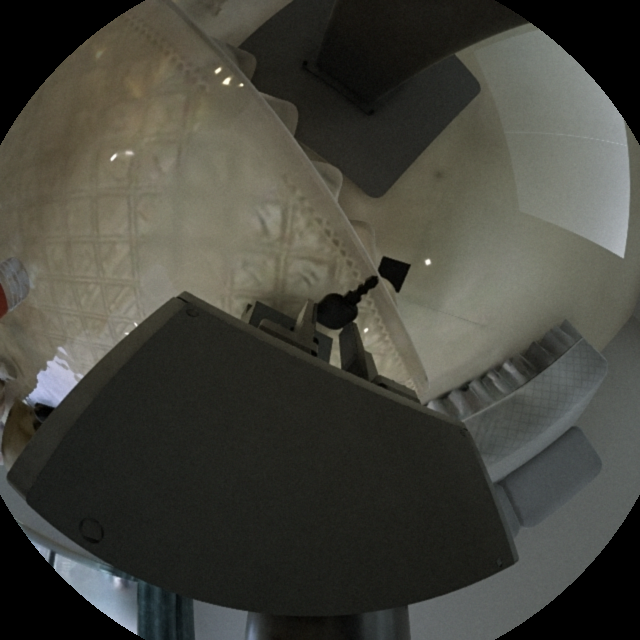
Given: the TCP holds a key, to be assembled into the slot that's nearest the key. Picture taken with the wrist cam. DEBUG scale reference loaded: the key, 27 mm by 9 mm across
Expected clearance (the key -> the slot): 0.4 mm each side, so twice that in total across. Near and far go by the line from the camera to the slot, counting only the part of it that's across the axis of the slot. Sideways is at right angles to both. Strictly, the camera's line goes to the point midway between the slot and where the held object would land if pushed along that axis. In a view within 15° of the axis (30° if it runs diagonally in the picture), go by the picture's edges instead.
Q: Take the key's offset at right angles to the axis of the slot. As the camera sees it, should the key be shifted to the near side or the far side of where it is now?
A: the near side

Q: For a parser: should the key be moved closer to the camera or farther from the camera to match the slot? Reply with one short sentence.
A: It should be moved closer to the camera.

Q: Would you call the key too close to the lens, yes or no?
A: No

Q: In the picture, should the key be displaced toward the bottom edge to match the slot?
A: Yes

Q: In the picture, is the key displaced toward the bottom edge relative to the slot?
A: No

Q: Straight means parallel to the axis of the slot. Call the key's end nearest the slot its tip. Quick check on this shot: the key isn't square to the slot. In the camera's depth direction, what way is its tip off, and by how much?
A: Away from the camera, 7°

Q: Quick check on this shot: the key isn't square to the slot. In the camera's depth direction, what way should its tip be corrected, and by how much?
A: Toward the camera, 7°

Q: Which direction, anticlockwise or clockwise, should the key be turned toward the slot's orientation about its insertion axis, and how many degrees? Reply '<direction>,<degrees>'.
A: anticlockwise,7
